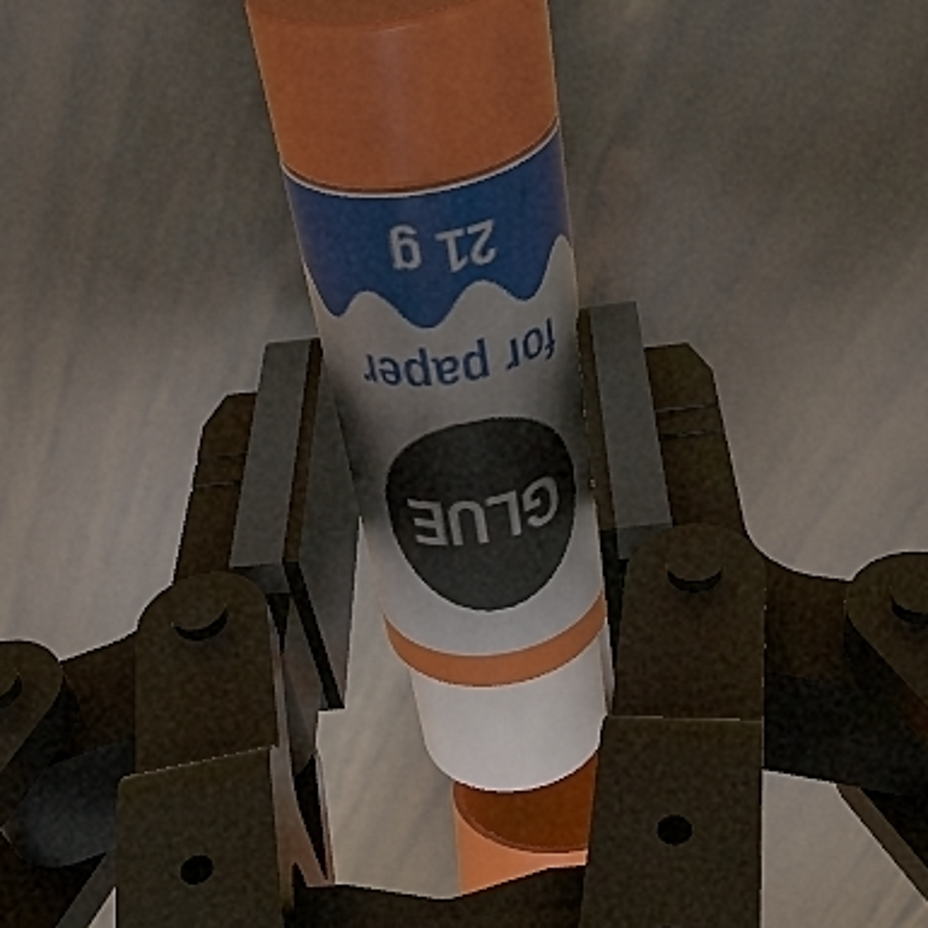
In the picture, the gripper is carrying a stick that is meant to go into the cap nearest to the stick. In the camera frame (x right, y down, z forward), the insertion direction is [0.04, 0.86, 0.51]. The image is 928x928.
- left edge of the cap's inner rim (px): [461, 788]
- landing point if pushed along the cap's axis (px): [517, 800]

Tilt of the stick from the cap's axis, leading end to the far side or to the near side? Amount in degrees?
far side, 9°
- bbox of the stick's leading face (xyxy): [424, 660, 606, 791]
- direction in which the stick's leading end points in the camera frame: [0.13, 0.76, 0.63]

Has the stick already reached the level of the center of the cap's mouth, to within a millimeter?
no
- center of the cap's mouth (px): [552, 786]
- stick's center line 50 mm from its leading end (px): [464, 412]
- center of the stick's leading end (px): [514, 722]
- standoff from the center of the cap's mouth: 13.3 mm
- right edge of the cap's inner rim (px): [642, 784]

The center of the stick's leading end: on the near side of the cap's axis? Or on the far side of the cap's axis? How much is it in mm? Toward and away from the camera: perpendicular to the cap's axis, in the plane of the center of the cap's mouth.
near side, 2.8 mm

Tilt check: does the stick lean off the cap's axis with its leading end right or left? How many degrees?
right, 5°

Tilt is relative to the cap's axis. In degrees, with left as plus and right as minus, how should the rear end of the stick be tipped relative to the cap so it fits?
-5°
